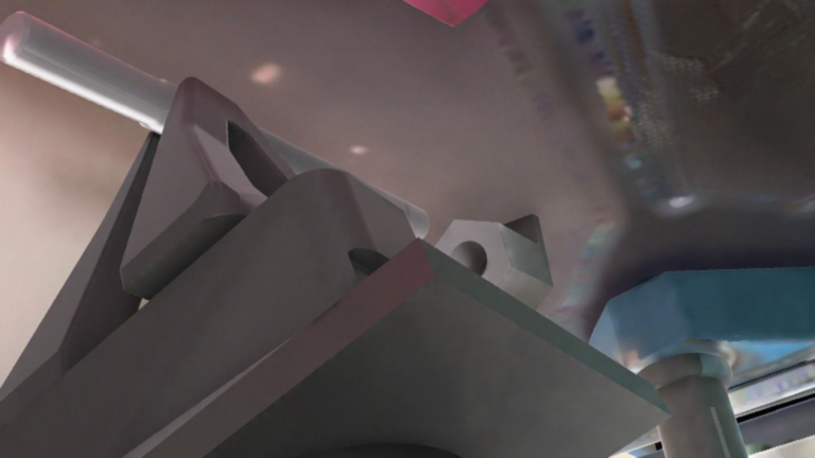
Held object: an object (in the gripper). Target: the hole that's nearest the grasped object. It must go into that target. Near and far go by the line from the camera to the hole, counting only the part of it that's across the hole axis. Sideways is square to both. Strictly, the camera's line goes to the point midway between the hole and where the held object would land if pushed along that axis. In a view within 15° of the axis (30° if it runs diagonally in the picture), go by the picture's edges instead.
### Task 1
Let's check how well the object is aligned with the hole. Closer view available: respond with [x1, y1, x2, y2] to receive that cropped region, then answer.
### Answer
[370, 200, 510, 340]
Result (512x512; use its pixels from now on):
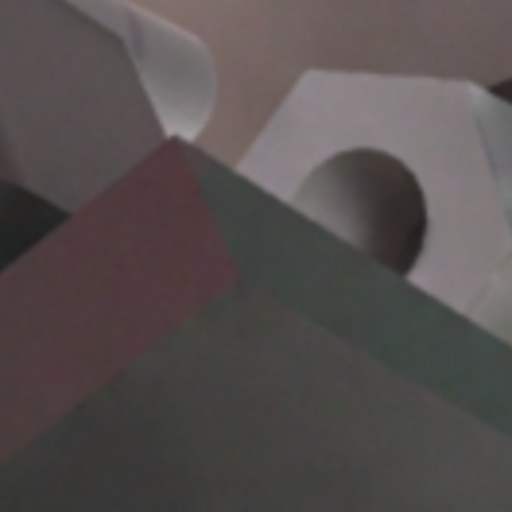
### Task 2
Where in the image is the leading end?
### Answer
(164, 94)
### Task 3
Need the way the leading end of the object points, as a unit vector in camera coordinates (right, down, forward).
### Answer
[0.53, 0.24, 0.81]
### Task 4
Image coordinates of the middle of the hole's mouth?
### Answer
(354, 227)
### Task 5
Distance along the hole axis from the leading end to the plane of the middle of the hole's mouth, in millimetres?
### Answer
24 mm
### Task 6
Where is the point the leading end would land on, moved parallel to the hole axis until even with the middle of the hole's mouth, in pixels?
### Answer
(306, 161)
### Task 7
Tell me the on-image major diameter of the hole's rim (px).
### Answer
162 px
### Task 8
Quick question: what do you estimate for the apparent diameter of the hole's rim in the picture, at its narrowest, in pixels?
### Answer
138 px
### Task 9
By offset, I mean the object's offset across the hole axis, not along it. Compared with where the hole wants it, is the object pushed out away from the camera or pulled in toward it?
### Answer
Pushed out
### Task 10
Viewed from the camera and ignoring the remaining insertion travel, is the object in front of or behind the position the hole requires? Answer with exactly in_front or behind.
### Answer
behind
